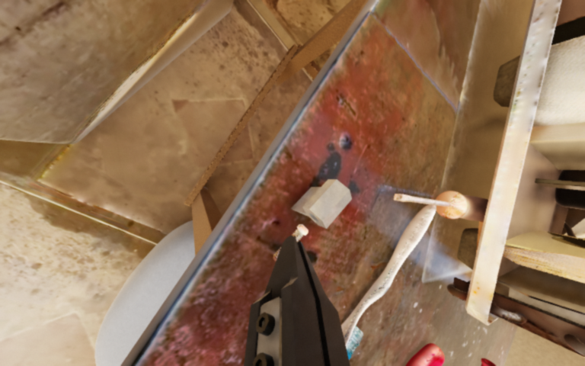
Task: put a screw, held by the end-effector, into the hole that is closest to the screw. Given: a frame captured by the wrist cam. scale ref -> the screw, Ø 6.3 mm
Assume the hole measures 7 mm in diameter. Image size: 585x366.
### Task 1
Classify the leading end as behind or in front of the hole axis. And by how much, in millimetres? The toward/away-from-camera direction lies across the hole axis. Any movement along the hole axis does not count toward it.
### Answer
Unclear from this view: probably between 4.0 mm in front and 7.0 mm behind. I'd look again from closer, or from another side.
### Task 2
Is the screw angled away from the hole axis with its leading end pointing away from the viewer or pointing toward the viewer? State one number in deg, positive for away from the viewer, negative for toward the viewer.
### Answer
-16
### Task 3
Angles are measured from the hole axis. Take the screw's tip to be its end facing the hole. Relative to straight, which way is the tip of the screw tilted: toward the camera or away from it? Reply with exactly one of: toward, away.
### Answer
toward
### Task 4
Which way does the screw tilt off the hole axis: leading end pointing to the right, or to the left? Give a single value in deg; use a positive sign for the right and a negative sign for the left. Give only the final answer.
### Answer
0
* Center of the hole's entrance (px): [314, 217]
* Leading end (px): [305, 226]
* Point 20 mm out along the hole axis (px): [289, 245]
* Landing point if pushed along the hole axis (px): [314, 216]
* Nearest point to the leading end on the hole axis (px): [305, 227]
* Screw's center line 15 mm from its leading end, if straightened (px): [285, 248]
